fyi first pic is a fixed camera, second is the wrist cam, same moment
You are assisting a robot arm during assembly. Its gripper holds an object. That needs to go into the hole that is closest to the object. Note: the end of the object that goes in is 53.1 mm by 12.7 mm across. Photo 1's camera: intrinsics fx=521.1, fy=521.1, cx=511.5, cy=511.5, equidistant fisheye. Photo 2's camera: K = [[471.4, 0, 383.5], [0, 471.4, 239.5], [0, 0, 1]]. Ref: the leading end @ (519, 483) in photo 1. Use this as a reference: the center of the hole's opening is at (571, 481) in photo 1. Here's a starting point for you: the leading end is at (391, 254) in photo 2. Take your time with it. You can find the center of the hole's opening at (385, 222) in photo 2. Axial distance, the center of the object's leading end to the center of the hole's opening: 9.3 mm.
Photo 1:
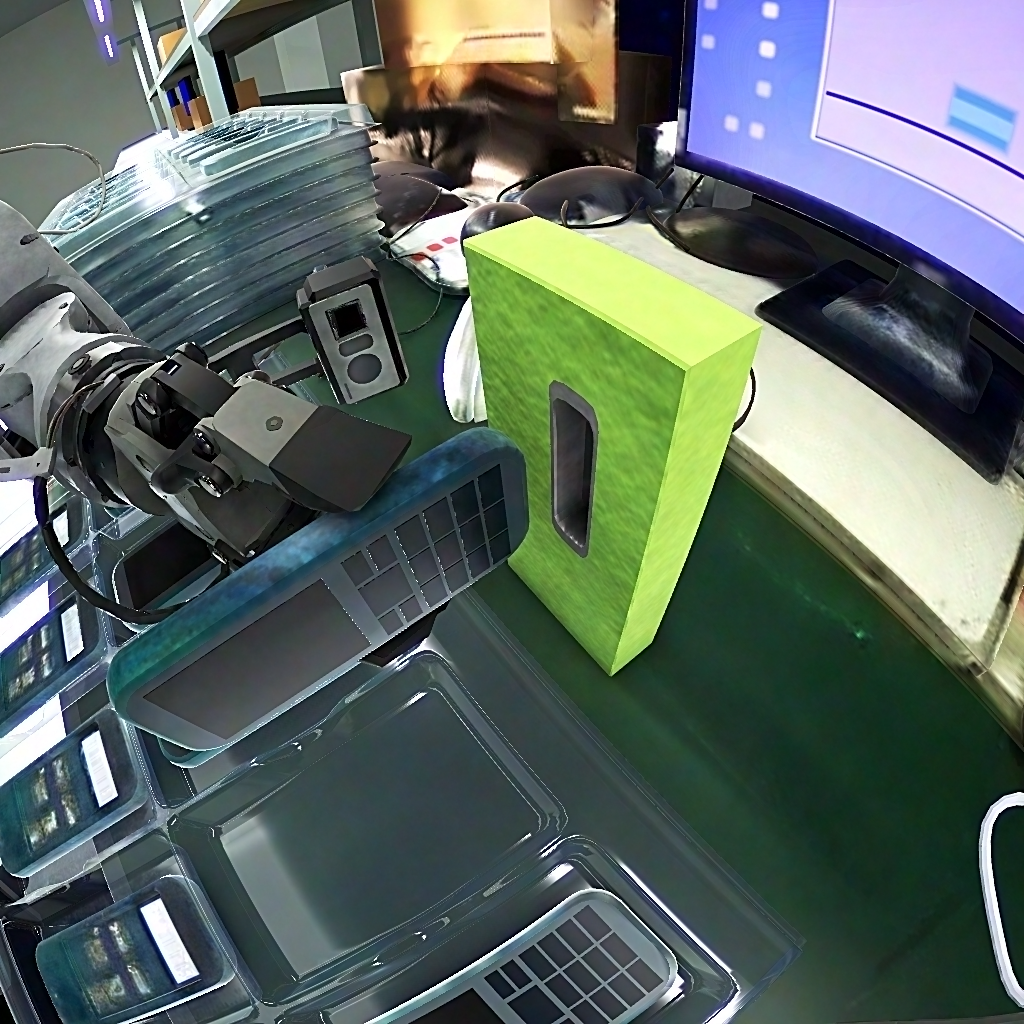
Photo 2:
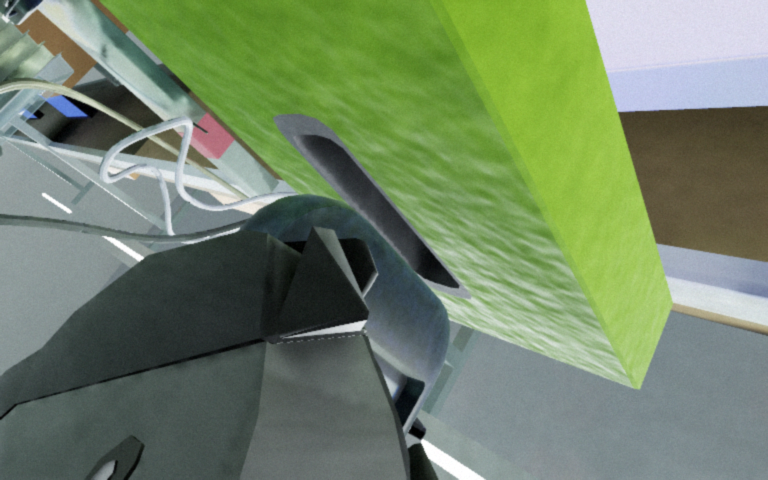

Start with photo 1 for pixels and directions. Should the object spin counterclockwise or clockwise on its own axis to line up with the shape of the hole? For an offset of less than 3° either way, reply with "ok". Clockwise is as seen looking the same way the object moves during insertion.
ok
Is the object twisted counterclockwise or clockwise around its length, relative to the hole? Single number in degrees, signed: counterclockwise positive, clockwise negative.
-1
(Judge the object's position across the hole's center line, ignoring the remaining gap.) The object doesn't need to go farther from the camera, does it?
No, it doesn't.
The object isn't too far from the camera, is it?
Yes, it is.
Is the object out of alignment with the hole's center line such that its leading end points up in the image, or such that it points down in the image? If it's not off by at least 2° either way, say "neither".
neither
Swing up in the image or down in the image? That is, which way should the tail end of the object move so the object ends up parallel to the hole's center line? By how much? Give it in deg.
0°
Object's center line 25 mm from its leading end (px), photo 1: (448, 528)
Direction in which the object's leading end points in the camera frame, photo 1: [0.79, -0.52, 0.32]
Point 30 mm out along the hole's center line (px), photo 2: (311, 339)
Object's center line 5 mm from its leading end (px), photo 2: (378, 276)
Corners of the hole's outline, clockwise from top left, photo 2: (285, 134), (331, 135), (465, 292), (420, 278)
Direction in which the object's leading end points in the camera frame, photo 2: [0.52, -0.81, 0.29]
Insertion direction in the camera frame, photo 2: [0.51, -0.81, 0.29]
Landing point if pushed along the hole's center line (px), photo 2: (415, 216)
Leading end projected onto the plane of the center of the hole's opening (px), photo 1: (543, 467)
